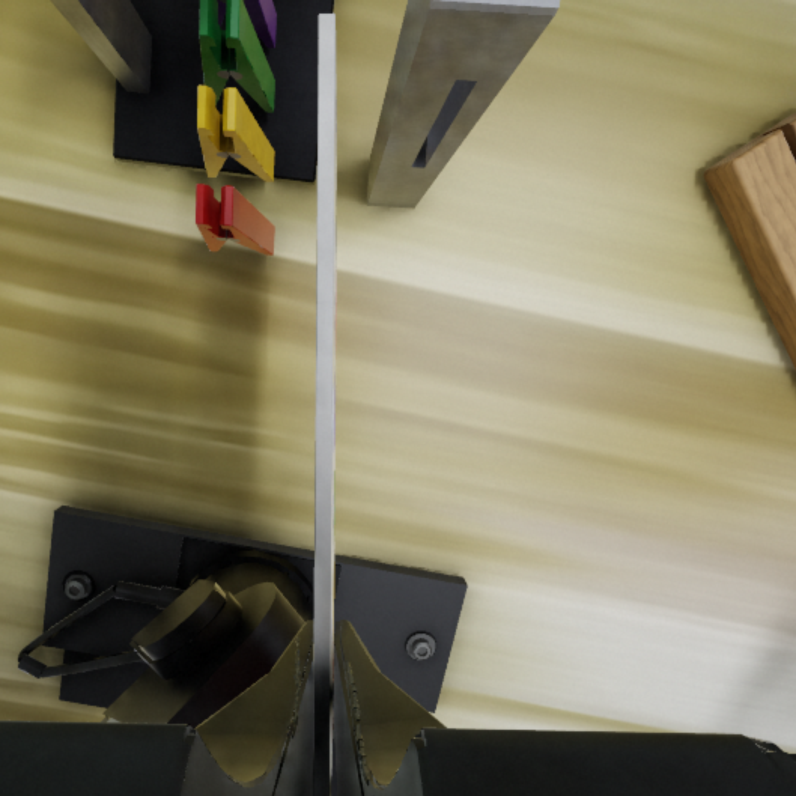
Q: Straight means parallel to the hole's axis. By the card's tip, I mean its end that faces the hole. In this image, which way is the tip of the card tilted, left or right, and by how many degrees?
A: Left, 4 degrees

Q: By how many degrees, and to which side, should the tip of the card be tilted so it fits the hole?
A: 4° to the right

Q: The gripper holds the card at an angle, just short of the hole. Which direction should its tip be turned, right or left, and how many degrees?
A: Right, 4 degrees

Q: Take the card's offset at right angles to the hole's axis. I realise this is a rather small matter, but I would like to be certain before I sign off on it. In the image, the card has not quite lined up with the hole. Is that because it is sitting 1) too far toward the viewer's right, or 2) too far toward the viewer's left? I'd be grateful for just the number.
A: 2

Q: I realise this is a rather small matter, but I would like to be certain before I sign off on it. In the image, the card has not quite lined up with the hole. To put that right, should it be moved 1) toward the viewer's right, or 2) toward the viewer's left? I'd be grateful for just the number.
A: 1

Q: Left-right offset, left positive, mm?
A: 27 mm

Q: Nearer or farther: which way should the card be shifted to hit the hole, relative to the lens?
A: Farther

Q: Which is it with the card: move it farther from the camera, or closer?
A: Move it farther from the camera, 36 mm.

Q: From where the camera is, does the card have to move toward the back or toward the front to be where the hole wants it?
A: back

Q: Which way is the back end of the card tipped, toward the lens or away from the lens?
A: Toward the lens
